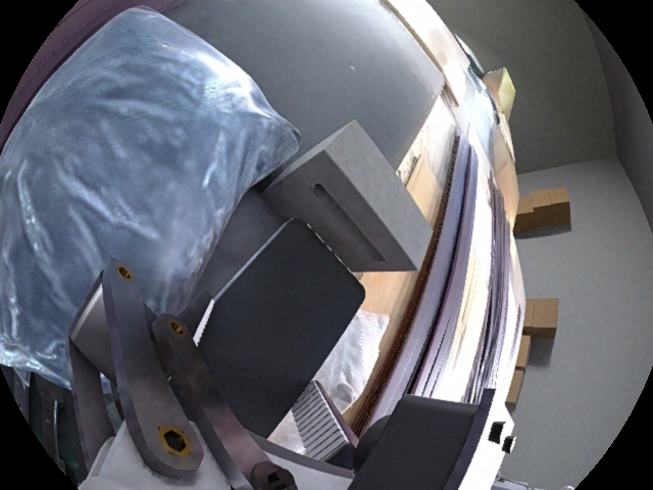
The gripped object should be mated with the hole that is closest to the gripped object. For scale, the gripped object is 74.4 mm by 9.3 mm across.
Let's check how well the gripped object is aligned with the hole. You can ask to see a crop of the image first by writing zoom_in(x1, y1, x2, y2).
zoom_in(120, 90, 520, 490)
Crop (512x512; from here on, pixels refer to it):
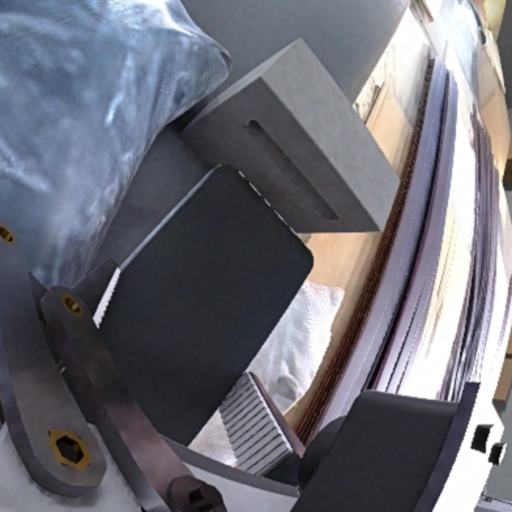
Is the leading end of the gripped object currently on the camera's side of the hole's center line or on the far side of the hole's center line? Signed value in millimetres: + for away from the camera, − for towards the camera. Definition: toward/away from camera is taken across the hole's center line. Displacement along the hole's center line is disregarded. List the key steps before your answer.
Leading end at [272, 212], hole at [294, 175]
Gap along the axis ≈ 24.0 mm
Pushed straight in, it lands at [293, 179]
Its miss has a component of 4.3 px away from the camera
Scale that way ≈ 0.99 px/mm
Offset = 4.3 / 0.99 = 4.3 mm
So: 4.3
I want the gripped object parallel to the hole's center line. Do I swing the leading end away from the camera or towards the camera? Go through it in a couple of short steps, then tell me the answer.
If it were straight, the gripped object would be seen about 65° from end-on
It's seen about 61° from end-on
Its back end leans 65 - 61 = 4° towards the camera, so its leading end points away from the camera
So: Towards
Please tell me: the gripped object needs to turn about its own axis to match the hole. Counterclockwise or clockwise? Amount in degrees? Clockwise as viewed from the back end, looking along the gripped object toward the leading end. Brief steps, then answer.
Across its leading end, its midline runs from [228, 164] to [310, 254]
Matched to the hole, that would run from [232, 162] to [306, 254]
So it's rolled about 7° counterclockwise
So: 7 degrees clockwise
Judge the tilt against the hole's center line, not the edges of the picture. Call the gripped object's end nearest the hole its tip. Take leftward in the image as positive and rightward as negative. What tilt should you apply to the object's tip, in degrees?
5°
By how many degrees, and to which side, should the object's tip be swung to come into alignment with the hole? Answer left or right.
5 degrees, left
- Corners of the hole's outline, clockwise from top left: [241, 125], [254, 118], [340, 219], [325, 220]
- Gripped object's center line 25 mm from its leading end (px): [244, 248]
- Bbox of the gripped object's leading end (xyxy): [224, 162, 316, 255]
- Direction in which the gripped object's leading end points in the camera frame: [0.54, -0.67, 0.51]
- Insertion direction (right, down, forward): [0.49, -0.75, 0.45]
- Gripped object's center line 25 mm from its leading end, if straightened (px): [247, 252]
